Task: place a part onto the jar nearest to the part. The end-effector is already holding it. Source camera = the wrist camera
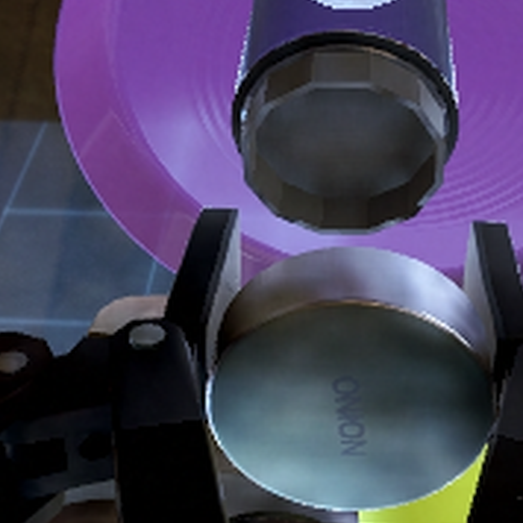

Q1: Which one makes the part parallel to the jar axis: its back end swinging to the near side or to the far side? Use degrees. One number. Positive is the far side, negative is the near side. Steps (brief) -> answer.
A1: If it were straight, the part would be seen about 53° from end-on
It's seen about 42° from end-on
Its back end leans 53 - 42 = 11° to the near side, so its leading end points to the far side
Answer: +11
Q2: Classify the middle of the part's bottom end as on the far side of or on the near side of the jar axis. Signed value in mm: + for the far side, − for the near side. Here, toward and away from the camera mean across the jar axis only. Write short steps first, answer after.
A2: Leading end at (351, 356), jar at (342, 163)
Gap along the axis ≈ 33.7 mm
Pushed straight on, it lands at (355, 210)
Its miss has a component of 46.0 px to the far side
Scale that way ≈ 3.99 px/mm
Offset = 46.0 / 3.99 = 11.5 mm
Answer: +11.5
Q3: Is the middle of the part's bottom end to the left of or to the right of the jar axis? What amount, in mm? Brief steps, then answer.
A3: Leading end at (351, 356), jar at (342, 163)
Gap along the axis ≈ 33.7 mm
Pushed straight on, it lands at (355, 210)
Its miss has a component of 14.4 px right
Scale that way ≈ 5.42 px/mm
Offset = 14.4 / 5.42 = 2.7 mm
Answer: 2.7 mm right
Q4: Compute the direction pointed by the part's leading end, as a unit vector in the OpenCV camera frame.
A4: [0.04, -0.48, 0.88]
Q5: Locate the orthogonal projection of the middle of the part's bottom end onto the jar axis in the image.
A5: (336, 308)
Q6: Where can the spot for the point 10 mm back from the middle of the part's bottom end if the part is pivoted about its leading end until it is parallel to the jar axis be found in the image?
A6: (349, 410)
